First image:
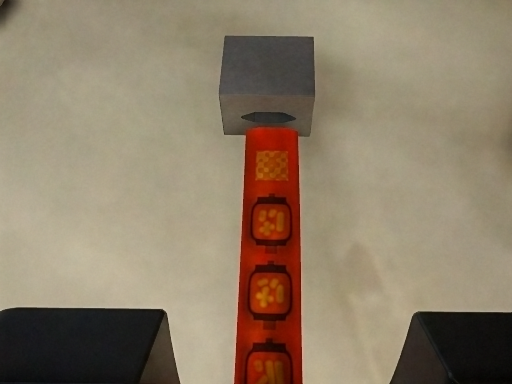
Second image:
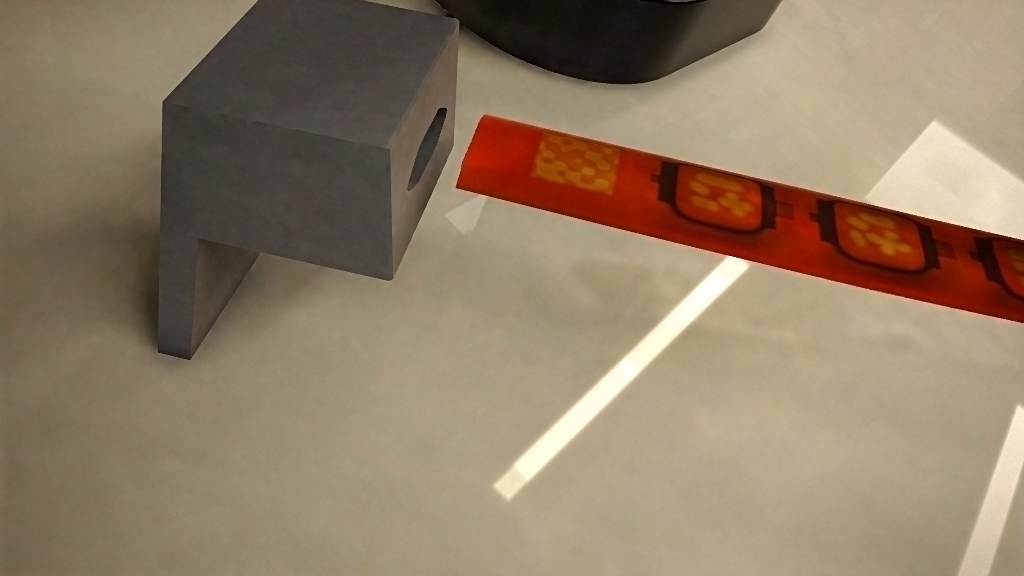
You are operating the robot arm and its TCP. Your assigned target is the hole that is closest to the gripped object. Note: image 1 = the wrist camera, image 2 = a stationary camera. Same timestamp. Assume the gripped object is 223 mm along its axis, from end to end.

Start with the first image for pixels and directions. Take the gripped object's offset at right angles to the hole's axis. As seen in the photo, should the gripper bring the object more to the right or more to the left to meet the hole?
It should bring it more to the left.
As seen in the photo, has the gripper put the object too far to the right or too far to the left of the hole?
It has put it too far to the right.
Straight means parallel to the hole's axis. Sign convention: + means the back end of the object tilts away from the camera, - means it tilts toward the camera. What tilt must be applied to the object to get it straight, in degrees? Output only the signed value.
-2.9
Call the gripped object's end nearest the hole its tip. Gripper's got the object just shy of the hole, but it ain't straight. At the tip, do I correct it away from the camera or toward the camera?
Away
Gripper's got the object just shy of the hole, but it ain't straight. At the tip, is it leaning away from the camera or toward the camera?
Toward
